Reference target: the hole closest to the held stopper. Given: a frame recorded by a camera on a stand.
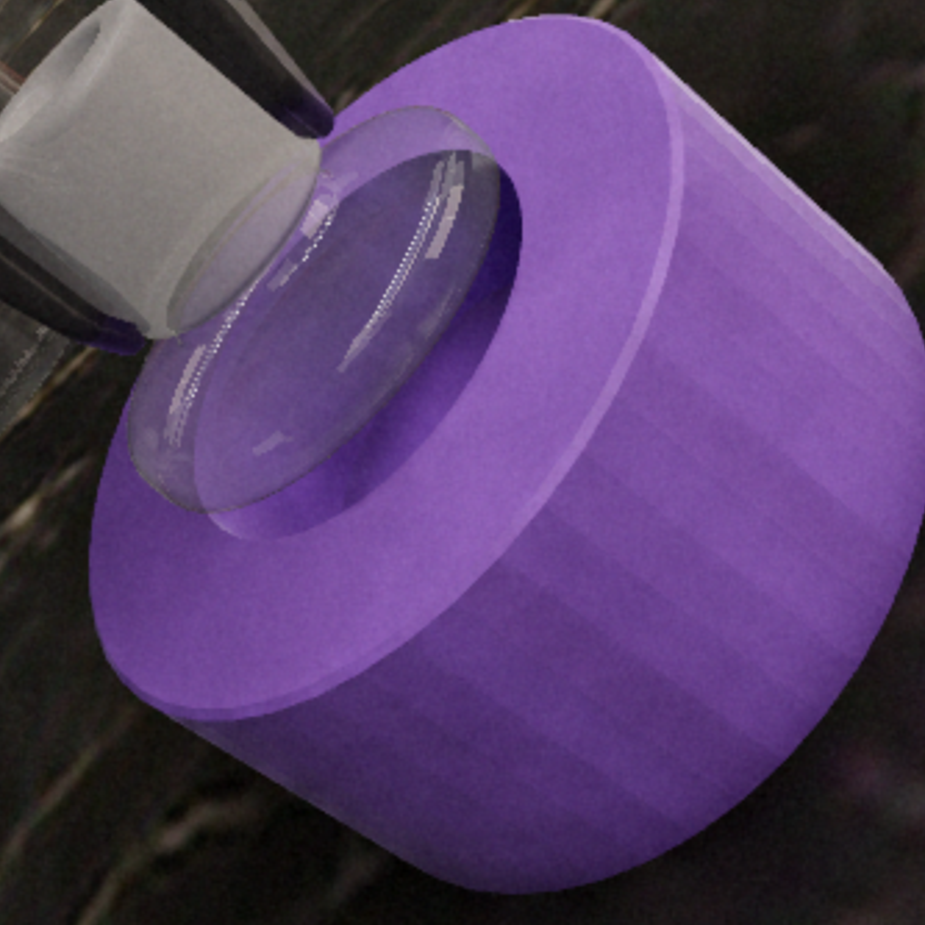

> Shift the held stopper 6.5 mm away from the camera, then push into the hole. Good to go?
No. Swing the held stopper's back end 3.6 deg down in the image and 6.7 deg toward the camera, pivoting on its leading end. Then make that move, and push it straight in.
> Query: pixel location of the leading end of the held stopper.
x=333, y=326
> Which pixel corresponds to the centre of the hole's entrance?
x=347, y=336
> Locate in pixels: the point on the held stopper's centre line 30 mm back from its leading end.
x=54, y=85
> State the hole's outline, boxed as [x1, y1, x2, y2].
[194, 149, 520, 540]
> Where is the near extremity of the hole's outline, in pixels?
x=448, y=412
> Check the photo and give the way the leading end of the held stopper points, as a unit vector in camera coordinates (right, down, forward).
[0.73, 0.63, 0.25]
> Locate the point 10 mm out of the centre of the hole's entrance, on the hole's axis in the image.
x=262, y=272
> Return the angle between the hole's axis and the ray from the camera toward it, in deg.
61.1 deg
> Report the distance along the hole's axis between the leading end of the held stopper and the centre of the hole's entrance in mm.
5.2 mm
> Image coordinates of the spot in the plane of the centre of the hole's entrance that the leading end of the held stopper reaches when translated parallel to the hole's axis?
x=378, y=360
